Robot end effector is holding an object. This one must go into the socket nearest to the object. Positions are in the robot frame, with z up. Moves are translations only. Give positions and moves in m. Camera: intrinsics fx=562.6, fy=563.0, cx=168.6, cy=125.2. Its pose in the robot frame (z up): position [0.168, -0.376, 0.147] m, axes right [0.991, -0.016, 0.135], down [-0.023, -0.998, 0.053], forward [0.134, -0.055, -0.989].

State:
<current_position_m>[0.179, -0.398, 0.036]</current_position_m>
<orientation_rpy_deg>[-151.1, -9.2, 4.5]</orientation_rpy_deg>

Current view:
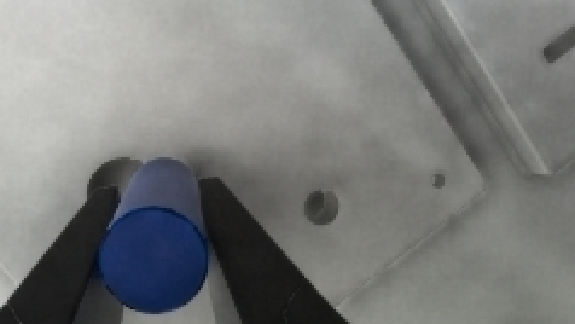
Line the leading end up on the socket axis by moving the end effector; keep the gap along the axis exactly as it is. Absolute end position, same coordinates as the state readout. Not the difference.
[0.170, -0.399, 0.036]

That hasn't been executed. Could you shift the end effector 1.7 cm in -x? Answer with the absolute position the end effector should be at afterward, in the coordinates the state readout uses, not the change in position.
[0.162, -0.398, 0.036]
